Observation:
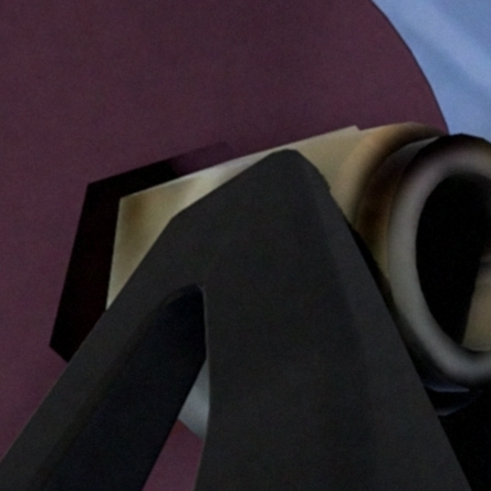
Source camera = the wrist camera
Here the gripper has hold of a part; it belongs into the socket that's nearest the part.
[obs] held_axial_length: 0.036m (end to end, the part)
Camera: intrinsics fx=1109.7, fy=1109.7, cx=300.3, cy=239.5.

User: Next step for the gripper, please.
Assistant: Swing the part's rear end 12° down in the image and 5° toward the camera, pivoting on its leading end. Then slide it straight in.
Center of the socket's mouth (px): (190, 290)
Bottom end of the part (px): (216, 296)
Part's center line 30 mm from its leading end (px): (427, 267)
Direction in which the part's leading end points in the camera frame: [-0.66, 0.12, 0.74]
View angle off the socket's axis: 30°
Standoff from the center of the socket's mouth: 6.0 mm
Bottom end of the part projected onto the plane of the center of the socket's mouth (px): (189, 290)
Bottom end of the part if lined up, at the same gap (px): (218, 296)
